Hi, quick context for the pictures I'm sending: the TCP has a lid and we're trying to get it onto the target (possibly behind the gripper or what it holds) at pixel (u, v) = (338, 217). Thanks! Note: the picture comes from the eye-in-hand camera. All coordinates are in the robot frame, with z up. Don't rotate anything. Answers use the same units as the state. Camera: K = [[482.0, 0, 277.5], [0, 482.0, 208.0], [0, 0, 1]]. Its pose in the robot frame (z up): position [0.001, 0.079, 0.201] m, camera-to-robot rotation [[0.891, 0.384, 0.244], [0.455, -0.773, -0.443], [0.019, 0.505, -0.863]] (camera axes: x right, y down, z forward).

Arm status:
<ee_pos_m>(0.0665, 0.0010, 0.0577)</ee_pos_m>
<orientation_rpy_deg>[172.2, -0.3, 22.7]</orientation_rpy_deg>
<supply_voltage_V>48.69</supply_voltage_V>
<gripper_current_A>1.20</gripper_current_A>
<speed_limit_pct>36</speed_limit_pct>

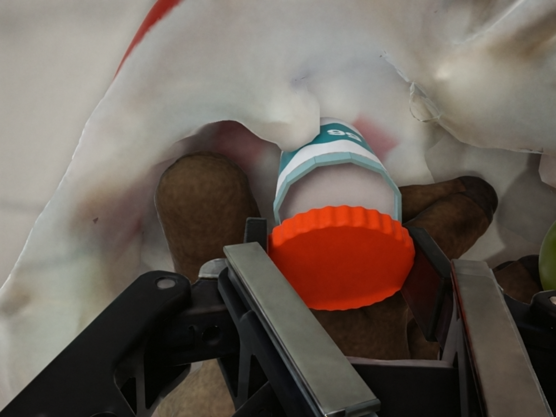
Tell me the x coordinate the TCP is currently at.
0.0665
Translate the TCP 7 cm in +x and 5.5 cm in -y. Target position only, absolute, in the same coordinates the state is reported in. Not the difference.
(0.1365, -0.0540, 0.0577)
